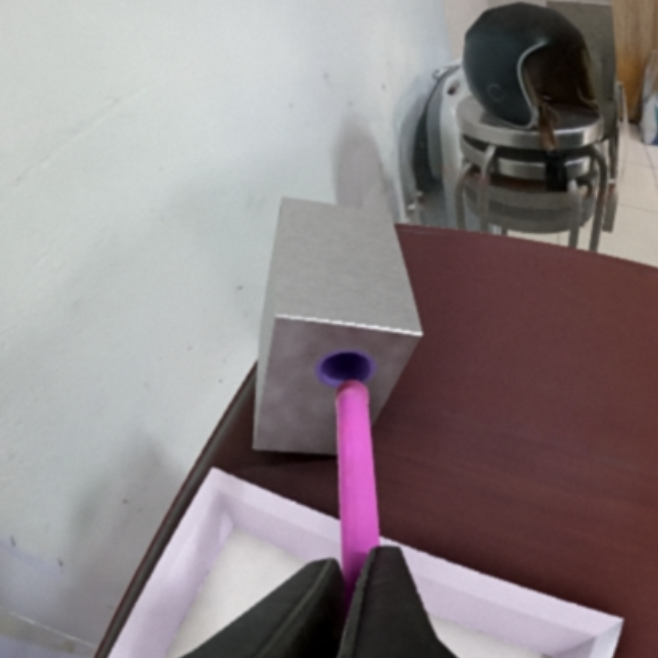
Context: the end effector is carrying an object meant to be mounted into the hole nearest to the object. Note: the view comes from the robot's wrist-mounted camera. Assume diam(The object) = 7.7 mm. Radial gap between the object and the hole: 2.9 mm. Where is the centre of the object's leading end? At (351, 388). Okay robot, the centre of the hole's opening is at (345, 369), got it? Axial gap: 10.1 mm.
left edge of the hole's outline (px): (319, 372)
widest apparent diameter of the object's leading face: 33 px
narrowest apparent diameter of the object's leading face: 23 px
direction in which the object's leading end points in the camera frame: [-0.03, -0.77, 0.64]
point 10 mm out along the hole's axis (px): (348, 401)
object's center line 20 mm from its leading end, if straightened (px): (358, 464)
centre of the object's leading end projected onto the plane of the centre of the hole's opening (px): (348, 356)
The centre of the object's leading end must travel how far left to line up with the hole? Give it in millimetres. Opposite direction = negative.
0.9
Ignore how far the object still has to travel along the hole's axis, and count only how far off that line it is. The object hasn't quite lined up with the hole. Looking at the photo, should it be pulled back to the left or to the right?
It should be pulled back to the left.
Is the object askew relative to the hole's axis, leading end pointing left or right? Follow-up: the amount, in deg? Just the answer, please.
1 degree right
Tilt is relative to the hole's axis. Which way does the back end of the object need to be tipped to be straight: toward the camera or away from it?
The back end needs to be tipped away from the camera.
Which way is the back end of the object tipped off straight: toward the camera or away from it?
The back end is tipped toward the camera.
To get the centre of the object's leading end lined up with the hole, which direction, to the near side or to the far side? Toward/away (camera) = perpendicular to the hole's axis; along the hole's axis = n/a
far side
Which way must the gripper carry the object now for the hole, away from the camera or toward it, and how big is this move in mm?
Away from the camera, 5.1 mm.
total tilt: 8 degrees
